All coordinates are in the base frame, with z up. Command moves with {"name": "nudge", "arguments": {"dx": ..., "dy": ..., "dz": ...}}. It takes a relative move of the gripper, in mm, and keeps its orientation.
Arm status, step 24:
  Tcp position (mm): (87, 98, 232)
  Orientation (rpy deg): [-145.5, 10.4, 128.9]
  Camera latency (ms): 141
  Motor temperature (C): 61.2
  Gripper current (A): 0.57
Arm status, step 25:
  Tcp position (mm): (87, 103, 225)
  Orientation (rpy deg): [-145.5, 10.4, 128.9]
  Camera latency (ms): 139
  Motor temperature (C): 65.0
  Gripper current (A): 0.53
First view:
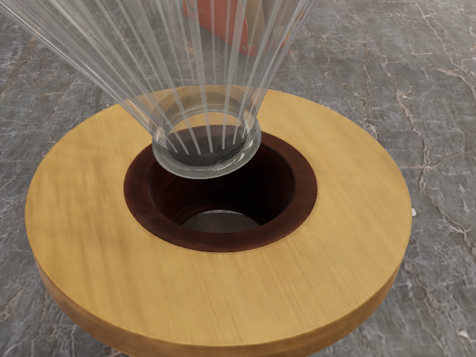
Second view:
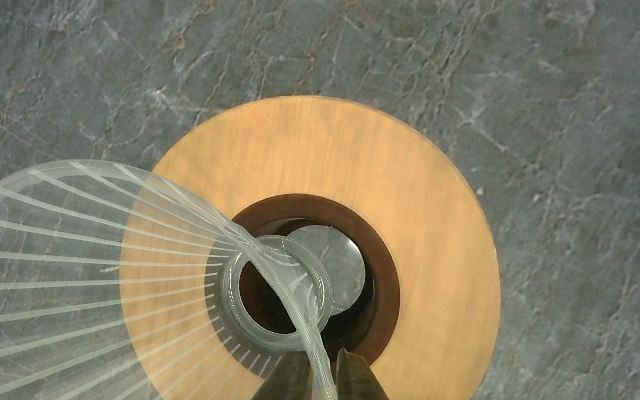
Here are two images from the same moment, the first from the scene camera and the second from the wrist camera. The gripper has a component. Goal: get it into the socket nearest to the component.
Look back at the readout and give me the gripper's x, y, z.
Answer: (87, 103, 225)
